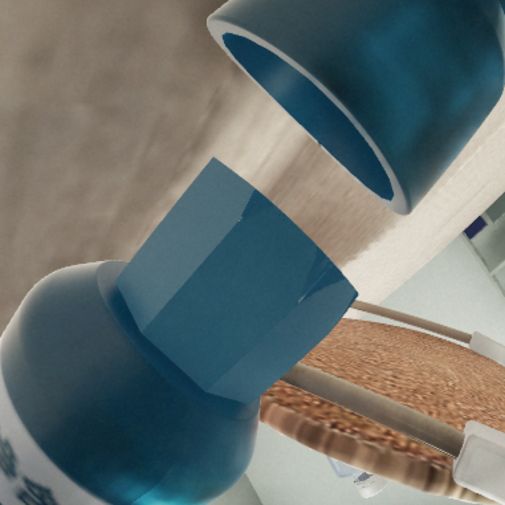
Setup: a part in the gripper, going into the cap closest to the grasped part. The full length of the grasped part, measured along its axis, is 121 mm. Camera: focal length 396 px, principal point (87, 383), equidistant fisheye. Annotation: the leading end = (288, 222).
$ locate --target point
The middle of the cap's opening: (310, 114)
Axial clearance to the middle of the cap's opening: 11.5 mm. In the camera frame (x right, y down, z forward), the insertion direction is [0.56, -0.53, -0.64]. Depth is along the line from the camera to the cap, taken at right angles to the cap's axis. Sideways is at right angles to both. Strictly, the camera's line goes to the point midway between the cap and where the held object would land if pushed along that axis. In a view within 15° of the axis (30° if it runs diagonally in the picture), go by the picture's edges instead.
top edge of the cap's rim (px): (223, 41)
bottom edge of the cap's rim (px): (388, 201)
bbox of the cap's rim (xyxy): [222, 33, 393, 200]
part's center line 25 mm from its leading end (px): (163, 356)
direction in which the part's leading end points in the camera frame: [0.54, -0.62, -0.57]
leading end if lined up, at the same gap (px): (245, 178)
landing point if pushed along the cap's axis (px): (354, 161)
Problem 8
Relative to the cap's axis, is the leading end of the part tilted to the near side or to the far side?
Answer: far side
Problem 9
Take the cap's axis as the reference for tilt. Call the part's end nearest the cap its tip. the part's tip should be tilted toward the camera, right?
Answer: yes
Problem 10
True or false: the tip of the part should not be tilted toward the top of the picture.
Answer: True
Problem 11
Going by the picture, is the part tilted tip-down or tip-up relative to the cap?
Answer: tip-up
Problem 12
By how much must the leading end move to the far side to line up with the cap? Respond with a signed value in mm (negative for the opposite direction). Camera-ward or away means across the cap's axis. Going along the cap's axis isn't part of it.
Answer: -1.2
